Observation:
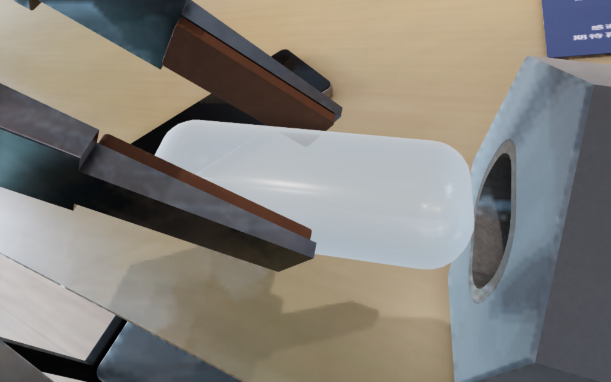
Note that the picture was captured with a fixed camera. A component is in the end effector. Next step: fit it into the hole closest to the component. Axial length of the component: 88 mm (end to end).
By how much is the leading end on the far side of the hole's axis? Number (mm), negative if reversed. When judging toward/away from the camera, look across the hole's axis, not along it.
-3

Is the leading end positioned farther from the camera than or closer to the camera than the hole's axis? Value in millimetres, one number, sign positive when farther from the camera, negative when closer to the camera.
-3

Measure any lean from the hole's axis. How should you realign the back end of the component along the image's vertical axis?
Tilt it up

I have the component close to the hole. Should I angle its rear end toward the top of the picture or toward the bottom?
Top

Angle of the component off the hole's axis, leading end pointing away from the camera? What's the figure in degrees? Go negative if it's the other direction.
4

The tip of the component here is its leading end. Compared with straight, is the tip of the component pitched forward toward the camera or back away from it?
The tip is pitched back away from the camera.
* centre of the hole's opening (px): [490, 219]
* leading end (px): [468, 208]
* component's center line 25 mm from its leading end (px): [371, 197]
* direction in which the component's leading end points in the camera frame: [0.98, 0.11, -0.16]
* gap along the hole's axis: 6 mm
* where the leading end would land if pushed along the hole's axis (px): [494, 213]
